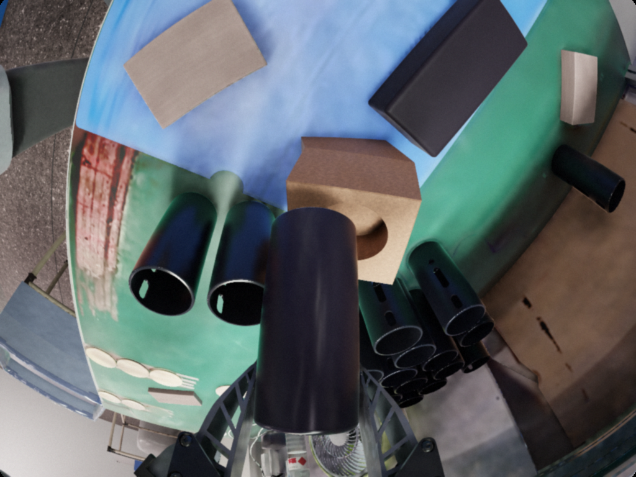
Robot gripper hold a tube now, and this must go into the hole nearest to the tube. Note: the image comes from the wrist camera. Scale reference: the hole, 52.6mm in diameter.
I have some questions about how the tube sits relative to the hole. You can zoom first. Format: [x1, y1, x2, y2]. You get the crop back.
[90, 80, 460, 450]
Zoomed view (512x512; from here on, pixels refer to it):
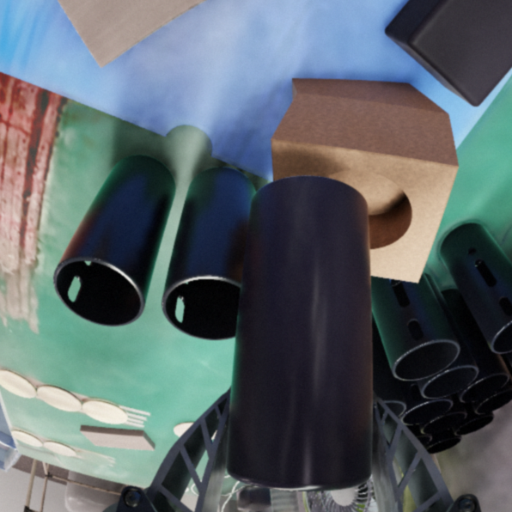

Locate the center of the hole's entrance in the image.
[359, 213]

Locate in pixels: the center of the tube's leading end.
[309, 208]

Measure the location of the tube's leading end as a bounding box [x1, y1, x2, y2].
[251, 174, 368, 235]

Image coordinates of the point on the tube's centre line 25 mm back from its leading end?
[307, 260]

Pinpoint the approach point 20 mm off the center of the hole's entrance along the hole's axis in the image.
[354, 242]

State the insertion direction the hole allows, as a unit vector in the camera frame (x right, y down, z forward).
[0.20, -0.68, 0.71]

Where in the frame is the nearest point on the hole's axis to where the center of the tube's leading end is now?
[354, 237]

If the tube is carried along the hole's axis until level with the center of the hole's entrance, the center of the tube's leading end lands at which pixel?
[316, 186]

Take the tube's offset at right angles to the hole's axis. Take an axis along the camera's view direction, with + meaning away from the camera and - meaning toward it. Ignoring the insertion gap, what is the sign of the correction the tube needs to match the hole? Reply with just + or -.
+

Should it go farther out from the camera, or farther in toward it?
Farther out from the camera, 11.0 mm.

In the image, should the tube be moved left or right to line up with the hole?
Right

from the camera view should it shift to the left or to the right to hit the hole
to the right

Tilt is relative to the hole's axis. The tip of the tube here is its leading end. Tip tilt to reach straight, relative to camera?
16° away from the camera.

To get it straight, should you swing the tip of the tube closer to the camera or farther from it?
farther

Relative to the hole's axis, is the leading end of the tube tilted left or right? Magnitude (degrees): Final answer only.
Left, 11°
